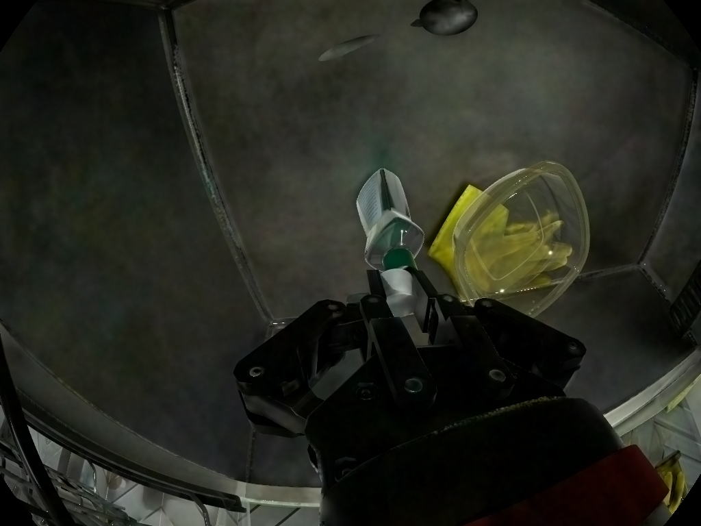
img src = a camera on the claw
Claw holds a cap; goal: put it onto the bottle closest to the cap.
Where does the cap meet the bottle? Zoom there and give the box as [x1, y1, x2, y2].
[340, 220, 440, 320]
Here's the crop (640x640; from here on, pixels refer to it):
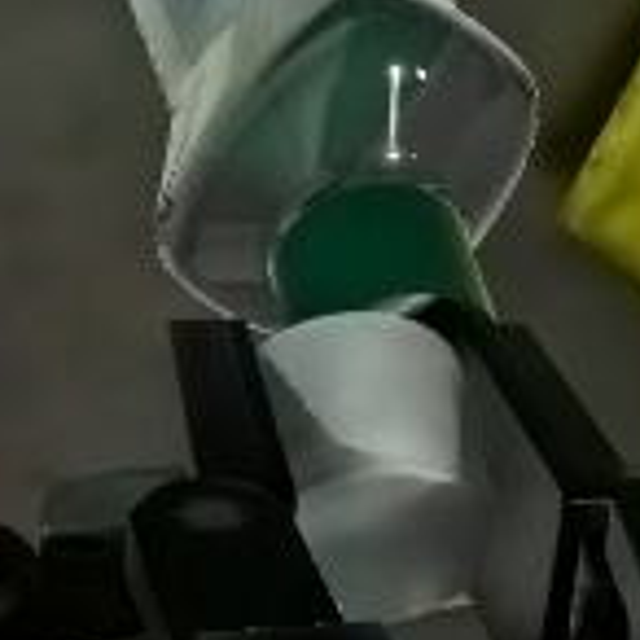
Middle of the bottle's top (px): (401, 368)
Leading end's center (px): (342, 397)
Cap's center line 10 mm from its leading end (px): (358, 480)
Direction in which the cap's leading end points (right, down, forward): [-0.04, -0.69, 0.72]
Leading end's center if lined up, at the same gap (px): (409, 399)
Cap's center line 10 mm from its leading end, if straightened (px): (360, 474)
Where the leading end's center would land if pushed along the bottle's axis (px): (335, 366)
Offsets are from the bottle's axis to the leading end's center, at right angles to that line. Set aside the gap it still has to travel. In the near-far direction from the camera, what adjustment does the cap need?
Move it farther from the camera.
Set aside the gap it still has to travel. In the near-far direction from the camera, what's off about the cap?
It's too near the camera.
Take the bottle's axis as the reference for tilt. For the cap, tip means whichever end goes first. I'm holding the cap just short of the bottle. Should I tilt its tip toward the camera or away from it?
Away from the camera.
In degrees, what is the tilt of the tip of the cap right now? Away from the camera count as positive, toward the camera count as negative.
-4°
